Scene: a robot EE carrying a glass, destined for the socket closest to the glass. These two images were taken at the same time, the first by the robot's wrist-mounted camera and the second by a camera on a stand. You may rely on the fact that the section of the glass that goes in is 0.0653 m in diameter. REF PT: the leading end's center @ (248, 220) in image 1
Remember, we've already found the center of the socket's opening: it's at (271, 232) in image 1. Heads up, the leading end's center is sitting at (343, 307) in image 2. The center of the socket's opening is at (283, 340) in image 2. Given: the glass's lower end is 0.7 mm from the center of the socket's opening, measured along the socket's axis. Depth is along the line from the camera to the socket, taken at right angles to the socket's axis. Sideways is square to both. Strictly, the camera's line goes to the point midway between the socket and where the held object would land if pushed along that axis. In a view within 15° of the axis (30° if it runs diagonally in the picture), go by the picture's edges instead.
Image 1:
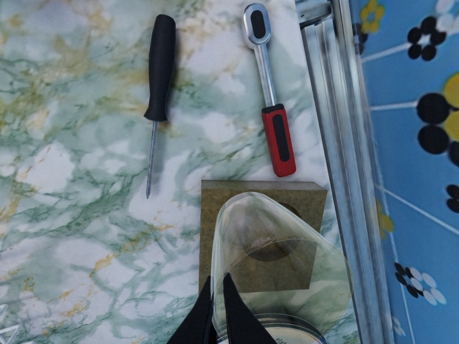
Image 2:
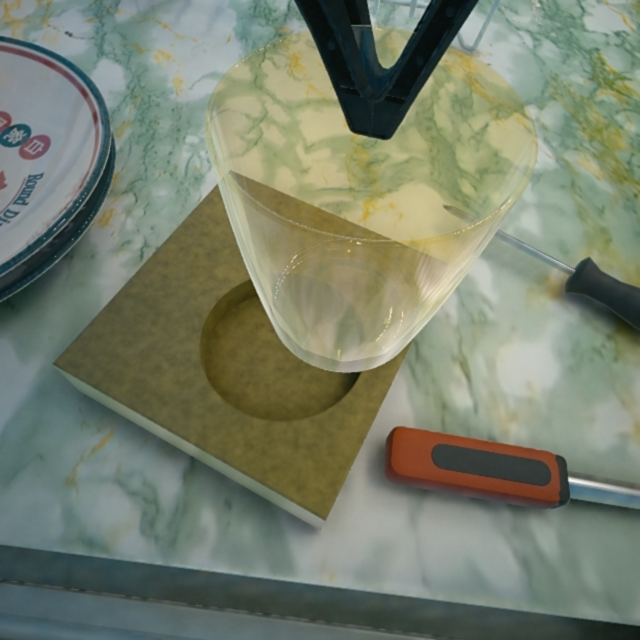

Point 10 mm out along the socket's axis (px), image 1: (275, 238)
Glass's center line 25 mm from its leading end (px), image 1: (254, 235)
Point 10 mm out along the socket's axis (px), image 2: (283, 328)
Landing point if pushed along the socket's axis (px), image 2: (343, 308)
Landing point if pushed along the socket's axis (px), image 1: (247, 220)
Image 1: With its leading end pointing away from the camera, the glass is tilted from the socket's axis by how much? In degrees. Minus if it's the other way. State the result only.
-1
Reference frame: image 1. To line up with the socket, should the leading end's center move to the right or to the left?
Right
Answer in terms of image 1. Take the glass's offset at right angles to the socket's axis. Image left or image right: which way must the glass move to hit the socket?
Image right
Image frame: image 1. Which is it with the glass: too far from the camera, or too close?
Too close to the camera, 24.9 mm.
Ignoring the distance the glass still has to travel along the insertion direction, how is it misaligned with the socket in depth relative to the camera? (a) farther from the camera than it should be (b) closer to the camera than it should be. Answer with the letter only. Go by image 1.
b
